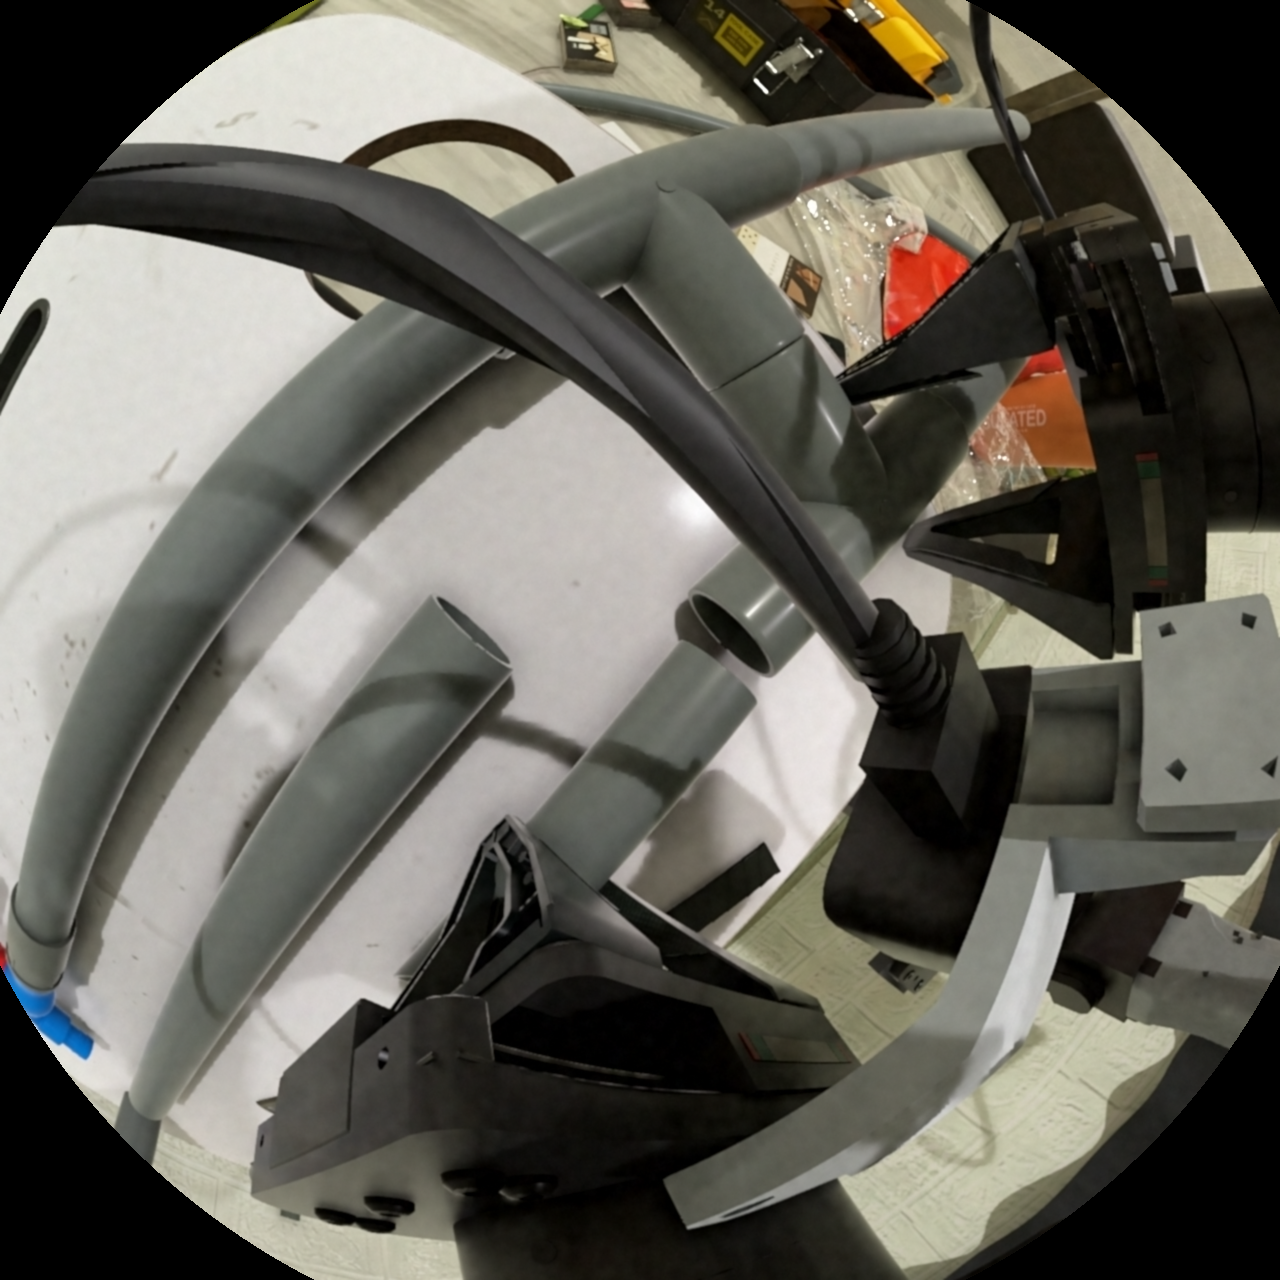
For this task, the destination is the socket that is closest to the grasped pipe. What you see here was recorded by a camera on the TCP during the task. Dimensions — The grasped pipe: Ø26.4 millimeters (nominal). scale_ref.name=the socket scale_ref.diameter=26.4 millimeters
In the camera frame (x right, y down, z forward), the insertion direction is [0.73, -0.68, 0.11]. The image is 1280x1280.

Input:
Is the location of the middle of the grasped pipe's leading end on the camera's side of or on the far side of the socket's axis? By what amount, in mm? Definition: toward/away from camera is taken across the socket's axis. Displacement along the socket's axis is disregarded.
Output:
Far side, 2 mm
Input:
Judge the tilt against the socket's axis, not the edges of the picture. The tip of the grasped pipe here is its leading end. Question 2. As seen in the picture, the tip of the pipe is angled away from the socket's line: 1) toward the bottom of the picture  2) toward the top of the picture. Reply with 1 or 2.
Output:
2
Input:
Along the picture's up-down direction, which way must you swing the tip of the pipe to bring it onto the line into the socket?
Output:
Downward
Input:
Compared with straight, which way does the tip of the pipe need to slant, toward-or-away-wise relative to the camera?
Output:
Away from the camera
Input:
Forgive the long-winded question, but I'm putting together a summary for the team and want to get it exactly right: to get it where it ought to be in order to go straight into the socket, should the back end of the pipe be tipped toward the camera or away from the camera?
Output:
Toward
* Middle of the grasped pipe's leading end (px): (718, 672)
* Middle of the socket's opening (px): (730, 634)
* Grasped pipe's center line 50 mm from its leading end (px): (595, 818)
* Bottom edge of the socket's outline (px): (767, 672)
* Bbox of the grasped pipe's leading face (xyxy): [679, 639, 758, 703]
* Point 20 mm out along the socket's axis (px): (675, 687)
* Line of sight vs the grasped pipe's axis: 82°
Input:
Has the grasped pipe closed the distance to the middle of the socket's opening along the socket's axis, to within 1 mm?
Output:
No
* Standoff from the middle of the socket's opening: 9 mm
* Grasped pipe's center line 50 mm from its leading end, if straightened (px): (578, 803)
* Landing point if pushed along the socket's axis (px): (742, 648)
